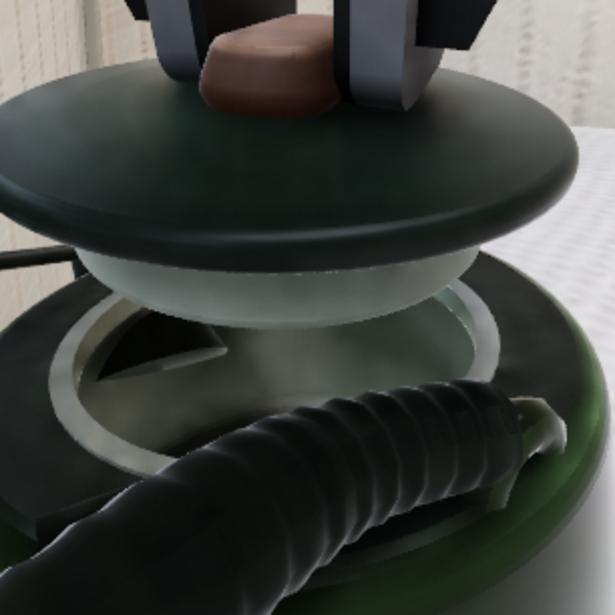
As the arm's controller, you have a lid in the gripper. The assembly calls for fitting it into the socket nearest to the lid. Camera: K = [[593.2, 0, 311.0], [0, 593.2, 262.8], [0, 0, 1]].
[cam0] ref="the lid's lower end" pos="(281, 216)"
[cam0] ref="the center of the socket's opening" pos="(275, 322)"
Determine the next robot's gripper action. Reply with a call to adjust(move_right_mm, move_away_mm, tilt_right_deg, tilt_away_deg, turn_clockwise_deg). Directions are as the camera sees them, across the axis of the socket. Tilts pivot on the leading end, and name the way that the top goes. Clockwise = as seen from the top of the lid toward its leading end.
adjust(-2.0, 4.2, -4, 6, 0)
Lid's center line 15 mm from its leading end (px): (280, 90)
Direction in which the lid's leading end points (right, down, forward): [-0.02, 0.86, 0.51]
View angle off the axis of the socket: 60 deg
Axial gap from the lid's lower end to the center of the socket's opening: 17.0 mm
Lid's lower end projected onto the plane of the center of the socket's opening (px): (292, 337)
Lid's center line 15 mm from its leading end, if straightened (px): (270, 88)
